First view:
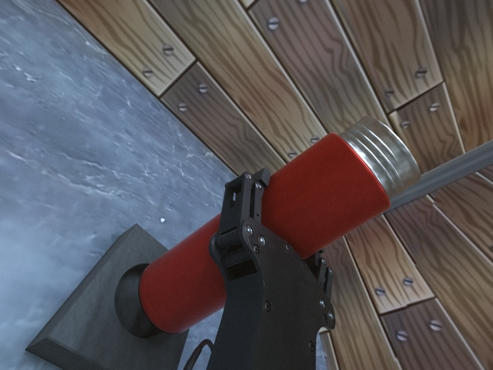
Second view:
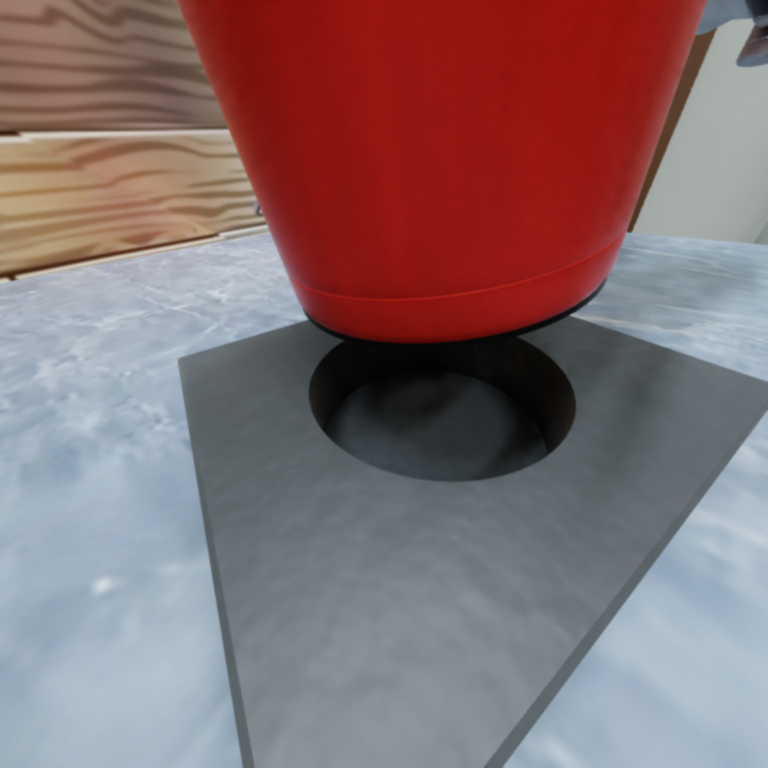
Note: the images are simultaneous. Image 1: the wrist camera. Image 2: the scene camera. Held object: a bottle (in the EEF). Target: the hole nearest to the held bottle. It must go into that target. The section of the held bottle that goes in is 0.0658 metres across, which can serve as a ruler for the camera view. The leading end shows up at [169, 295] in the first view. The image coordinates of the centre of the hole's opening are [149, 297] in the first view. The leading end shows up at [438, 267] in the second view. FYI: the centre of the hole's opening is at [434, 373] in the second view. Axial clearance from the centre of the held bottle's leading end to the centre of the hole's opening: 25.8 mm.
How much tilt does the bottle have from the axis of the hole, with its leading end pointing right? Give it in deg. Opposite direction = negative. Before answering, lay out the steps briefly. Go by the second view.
Leading end at [438, 267]
30 mm back along its center line: [429, 87]
If it were straight, that would be at [449, 85]
The difference has a component of 19.9 px left
At about 6.09 px/mm, that's 19.9 / 6.09 = 3.3 mm
Its back end leans asin(3.3 / 30) = 6° that way, so its leading end points right
=> +6
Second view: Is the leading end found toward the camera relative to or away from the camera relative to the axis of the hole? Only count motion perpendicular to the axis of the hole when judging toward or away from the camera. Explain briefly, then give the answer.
The second view: leading end at [438, 267], hole at [434, 373]
The first view: leading end at [169, 295], hole at [149, 297]
Let g be the gap along the axis, d the offset away from the second view's camera, and s the offset to the right in the second view
s ≈ -0.5 mm
In the second view it looks 24.6 mm out along the axis: 0.82 g + 0.58 d = 24.6
In the first view it looks 6.1 mm across the axis (down is positive): 0.99 d - 0.14 s = 6.1
Solving: g = 25.7 mm, d = 6.1 mm
=> Away
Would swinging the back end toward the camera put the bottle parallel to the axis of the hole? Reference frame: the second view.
No
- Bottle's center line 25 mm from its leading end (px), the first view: [188, 281]
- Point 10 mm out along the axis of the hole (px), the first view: [155, 294]
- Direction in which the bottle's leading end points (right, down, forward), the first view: [-0.78, 0.58, 0.24]
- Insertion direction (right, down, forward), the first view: [-0.77, 0.51, 0.38]
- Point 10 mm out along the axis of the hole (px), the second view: [436, 340]
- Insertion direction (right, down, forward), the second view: [0.05, 0.79, 0.61]
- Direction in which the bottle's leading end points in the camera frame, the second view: [0.17, 0.73, 0.66]
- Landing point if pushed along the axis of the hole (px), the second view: [433, 360]
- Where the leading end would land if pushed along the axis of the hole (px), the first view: [151, 304]
